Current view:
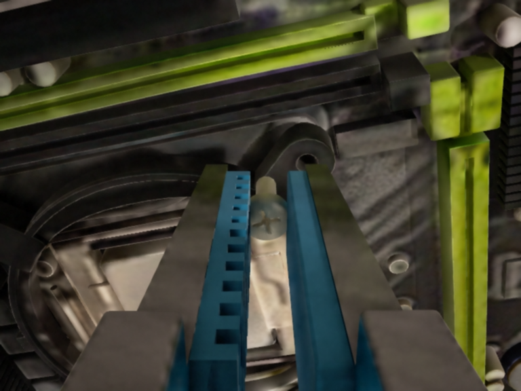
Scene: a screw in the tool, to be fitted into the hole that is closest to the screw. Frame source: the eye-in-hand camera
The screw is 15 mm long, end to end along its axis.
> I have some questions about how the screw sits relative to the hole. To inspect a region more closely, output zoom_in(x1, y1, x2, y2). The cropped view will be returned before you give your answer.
zoom_in(200, 120, 370, 290)
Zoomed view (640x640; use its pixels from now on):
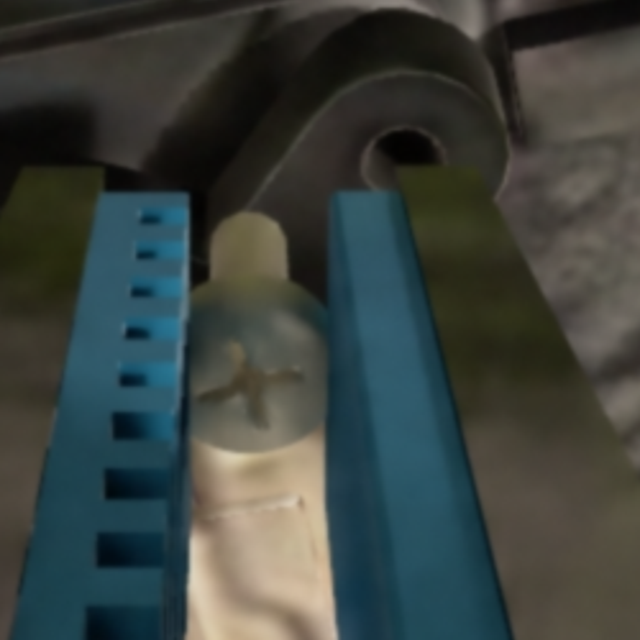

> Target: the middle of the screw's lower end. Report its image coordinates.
[248, 243]

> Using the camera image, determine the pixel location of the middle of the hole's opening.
[403, 163]

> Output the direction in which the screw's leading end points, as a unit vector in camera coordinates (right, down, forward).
[0.01, -0.44, 0.90]

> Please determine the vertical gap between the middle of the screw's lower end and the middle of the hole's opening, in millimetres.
7.9

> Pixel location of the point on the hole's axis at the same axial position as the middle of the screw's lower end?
[414, 241]

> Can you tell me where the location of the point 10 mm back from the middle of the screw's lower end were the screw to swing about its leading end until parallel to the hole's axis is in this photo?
[249, 357]

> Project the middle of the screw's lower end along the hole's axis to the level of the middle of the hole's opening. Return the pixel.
[247, 165]

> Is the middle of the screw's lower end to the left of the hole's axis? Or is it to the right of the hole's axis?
left

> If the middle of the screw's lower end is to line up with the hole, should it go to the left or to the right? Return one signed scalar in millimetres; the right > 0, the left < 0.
8.6

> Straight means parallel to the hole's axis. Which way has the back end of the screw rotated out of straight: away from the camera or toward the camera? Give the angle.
Toward the camera, 8°

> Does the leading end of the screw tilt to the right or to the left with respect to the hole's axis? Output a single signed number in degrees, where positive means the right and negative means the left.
-1
